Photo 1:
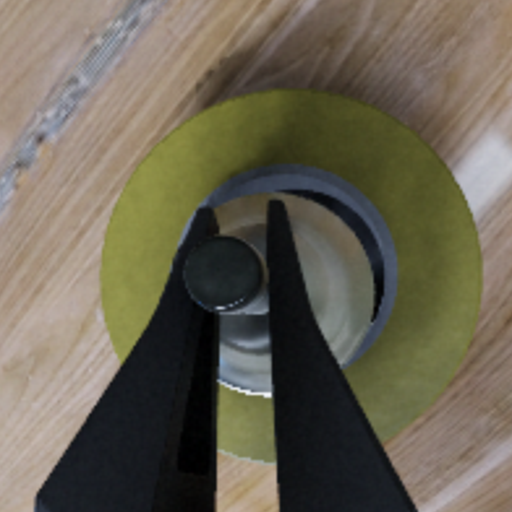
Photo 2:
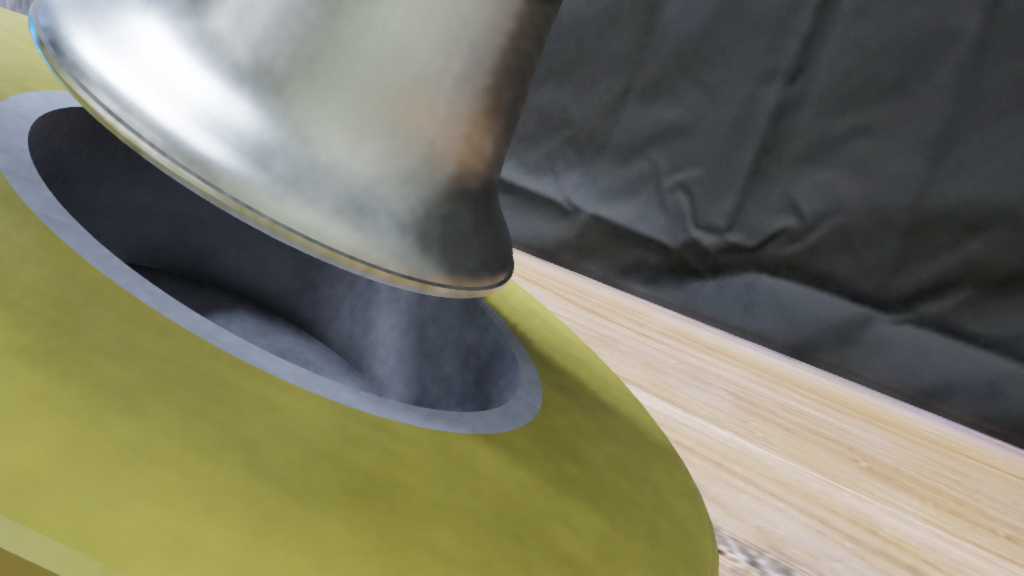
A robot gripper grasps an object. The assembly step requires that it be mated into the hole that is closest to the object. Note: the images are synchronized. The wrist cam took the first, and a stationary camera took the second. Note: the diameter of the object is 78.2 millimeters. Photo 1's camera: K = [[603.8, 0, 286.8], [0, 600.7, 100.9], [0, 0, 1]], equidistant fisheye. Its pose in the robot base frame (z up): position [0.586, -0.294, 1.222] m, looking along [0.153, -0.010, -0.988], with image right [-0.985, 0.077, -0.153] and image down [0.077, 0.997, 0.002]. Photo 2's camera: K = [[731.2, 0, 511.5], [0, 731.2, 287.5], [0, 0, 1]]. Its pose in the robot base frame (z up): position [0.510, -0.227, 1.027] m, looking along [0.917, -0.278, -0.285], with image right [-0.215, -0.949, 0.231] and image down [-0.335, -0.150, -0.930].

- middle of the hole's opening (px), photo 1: (283,273)
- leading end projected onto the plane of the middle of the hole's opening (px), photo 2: (264,217)
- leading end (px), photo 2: (304,146)
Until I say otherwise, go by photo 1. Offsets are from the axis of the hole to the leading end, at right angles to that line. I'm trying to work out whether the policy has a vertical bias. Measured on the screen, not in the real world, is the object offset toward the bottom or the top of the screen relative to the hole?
Bottom
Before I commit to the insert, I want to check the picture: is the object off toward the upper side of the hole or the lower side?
It's off toward the lower side in the picture.
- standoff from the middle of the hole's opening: 13.6 mm
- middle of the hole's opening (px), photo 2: (310,248)
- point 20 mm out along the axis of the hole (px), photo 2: (372,143)
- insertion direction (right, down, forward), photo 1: [0.13, 0.34, 0.93]
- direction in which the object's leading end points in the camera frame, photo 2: [-0.56, 0.78, 0.29]
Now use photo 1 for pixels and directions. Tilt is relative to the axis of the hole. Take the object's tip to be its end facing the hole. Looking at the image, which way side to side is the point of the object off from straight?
Left
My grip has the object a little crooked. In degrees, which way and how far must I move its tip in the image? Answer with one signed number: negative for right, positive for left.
-5°
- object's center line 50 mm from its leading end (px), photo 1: (258,289)
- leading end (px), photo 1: (269,293)
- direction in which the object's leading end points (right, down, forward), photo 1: [0.04, 0.34, 0.94]
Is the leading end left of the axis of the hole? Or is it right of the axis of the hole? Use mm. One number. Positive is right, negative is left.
-3.0
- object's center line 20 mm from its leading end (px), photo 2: (367,36)
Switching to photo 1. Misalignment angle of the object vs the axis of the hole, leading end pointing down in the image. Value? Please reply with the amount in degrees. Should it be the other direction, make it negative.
0
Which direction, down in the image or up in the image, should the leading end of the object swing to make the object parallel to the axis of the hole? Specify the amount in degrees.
0°
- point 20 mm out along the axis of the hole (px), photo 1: (275,270)
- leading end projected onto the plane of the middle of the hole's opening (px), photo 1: (275,294)
